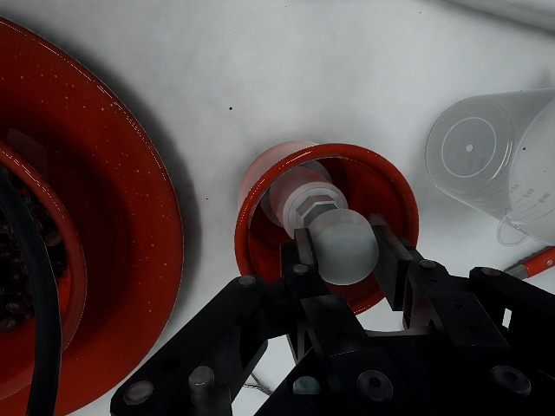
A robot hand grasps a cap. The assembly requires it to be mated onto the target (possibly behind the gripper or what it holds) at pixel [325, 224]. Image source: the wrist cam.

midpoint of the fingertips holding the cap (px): (337, 246)
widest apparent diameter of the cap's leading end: 70 px
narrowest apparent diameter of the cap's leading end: 62 px
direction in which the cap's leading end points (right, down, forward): [-0.03, -0.35, 0.94]
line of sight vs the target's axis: 26°
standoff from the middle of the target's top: 16.9 mm
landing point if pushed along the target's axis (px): (327, 228)

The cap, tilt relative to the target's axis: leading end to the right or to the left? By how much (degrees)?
right, 8°

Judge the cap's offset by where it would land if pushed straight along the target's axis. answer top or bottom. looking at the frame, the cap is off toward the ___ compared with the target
bottom

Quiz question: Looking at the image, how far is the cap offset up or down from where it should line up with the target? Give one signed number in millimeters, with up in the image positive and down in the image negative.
-2.3 mm

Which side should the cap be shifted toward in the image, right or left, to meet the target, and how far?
Left, 1.4 mm

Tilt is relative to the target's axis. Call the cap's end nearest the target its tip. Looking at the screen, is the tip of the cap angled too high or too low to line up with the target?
Too high

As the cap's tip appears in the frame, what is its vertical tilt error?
Tip tilted up
